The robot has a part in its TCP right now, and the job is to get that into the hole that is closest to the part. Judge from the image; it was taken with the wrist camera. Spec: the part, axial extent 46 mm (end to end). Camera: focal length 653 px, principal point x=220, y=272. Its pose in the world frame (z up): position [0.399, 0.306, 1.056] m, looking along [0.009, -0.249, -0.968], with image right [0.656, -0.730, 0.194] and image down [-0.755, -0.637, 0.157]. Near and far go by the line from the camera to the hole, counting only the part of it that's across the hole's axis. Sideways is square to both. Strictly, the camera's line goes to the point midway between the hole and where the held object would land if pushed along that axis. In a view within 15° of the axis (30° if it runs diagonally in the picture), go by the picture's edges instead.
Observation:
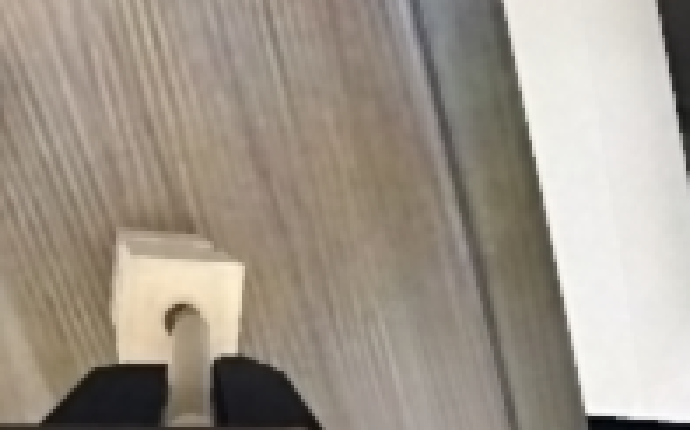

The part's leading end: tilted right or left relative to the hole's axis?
Right
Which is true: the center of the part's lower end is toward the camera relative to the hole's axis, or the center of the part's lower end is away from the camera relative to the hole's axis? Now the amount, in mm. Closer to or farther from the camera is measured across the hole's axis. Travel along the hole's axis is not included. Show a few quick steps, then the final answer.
Leading end at x=191, y=330, hole at x=182, y=321
Gap along the axis ≈ 11.4 mm
Pushed straight in, it lands at x=184, y=319
Its miss has a component of 0.7 px toward the camera
Scale that way ≈ 3.87 px/mm
Offset = 0.7 / 3.87 = 0.2 mm
Final answer: Toward, 0.2 mm
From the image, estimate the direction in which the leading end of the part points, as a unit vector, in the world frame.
[0.21, -0.02, -0.98]
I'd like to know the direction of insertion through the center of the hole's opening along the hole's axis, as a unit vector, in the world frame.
[0.00, 0.00, -1.00]
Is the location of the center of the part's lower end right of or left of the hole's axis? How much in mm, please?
Right, 0.7 mm
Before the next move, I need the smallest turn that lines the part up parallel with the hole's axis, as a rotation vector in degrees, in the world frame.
[1, 12, 0]
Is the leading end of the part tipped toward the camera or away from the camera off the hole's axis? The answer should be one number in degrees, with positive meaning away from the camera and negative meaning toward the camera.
-2
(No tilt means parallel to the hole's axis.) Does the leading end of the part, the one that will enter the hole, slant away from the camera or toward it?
toward
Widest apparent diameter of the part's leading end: 37 px
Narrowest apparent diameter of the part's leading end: 34 px
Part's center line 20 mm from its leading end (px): x=190, y=367
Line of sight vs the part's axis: 22 degrees
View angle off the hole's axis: 16 degrees
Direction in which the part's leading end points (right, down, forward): [-0.03, -0.29, 0.96]
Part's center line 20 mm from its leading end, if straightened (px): x=206, y=354
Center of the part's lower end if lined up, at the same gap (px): x=189, y=332
